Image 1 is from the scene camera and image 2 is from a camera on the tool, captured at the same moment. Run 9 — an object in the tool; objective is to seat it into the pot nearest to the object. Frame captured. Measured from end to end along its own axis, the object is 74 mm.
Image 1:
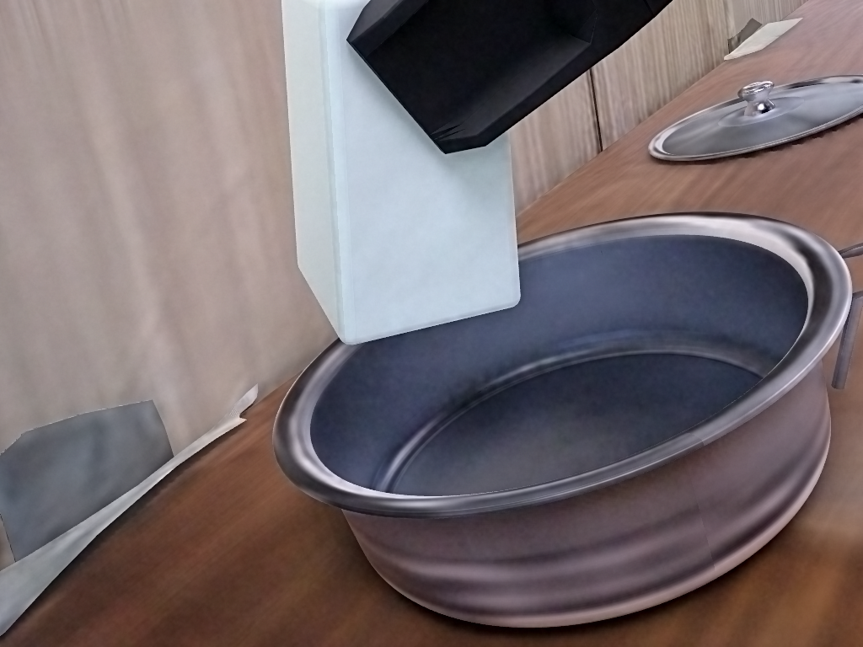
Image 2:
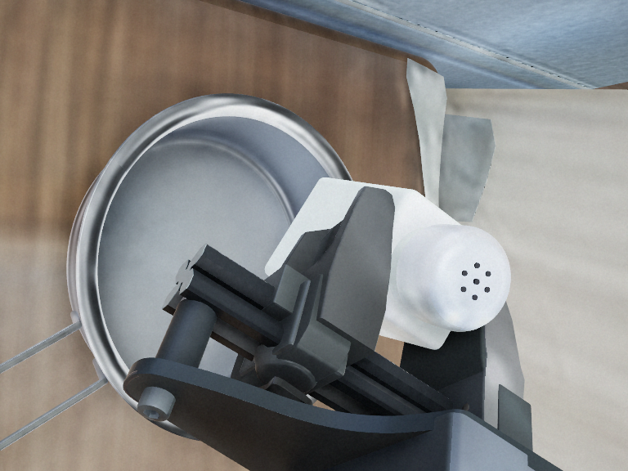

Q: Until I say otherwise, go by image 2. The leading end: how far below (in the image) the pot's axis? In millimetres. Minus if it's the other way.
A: -5
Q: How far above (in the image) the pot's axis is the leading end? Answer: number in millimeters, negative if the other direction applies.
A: 5
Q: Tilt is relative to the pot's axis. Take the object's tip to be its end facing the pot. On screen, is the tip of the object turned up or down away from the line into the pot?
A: up
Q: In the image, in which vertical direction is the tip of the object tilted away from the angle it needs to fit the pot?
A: Up
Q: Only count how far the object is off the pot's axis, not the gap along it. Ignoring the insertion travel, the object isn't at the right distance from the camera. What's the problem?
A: It's too far from the camera.
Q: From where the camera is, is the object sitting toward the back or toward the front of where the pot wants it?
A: back
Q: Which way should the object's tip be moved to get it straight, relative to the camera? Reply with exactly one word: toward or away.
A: toward
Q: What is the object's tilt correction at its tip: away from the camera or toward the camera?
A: The tip needs 19° toward the camera.
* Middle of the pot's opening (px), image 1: (535, 327)
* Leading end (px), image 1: (404, 287)
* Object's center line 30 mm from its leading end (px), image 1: (394, 134)
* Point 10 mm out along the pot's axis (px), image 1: (518, 277)
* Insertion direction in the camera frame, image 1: [0.34, 0.87, 0.35]
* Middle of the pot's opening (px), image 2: (248, 266)
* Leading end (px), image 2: (334, 252)
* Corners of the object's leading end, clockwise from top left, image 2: (320, 174), (403, 235), (348, 328), (260, 271)
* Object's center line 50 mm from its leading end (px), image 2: (416, 269)
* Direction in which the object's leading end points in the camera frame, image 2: [-0.35, -0.05, 0.93]
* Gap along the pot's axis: 11 mm
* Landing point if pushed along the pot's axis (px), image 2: (311, 252)
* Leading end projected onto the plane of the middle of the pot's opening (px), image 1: (424, 338)
